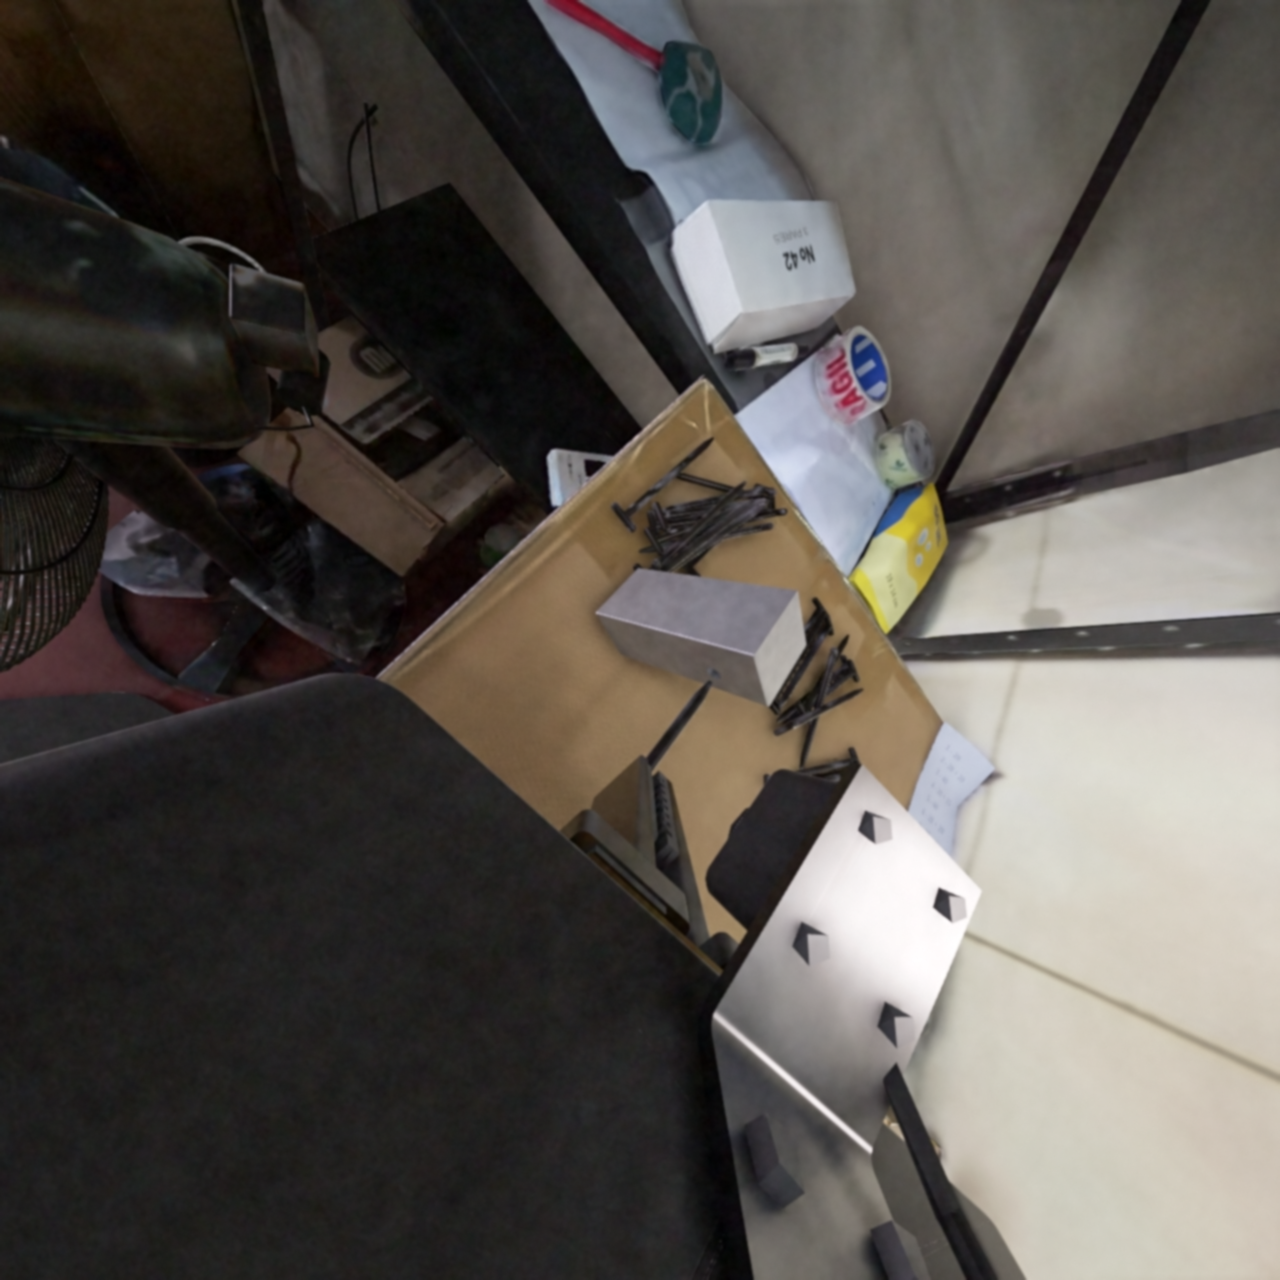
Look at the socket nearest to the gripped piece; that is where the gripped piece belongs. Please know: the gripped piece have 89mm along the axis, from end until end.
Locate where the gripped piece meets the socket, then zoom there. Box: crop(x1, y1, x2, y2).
crop(650, 640, 760, 750)
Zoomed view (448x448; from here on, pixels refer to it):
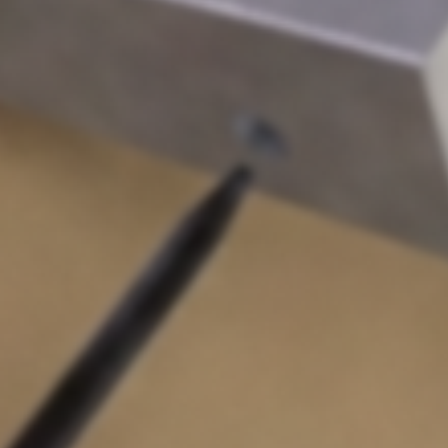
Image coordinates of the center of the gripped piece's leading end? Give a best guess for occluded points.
(248,167)
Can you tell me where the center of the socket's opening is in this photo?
(260,136)
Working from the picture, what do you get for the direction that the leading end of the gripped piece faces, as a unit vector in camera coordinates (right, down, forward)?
[0.61, -0.67, 0.43]
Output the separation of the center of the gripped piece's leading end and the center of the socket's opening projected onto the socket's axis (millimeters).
6
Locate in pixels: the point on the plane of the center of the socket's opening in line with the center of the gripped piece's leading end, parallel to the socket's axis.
(278,125)
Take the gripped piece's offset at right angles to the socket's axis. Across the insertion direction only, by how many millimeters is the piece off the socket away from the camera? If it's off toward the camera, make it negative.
-4 mm
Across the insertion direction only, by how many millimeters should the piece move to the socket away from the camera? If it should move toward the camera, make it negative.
+4 mm
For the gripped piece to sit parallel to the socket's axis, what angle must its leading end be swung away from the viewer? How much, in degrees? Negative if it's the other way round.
-1
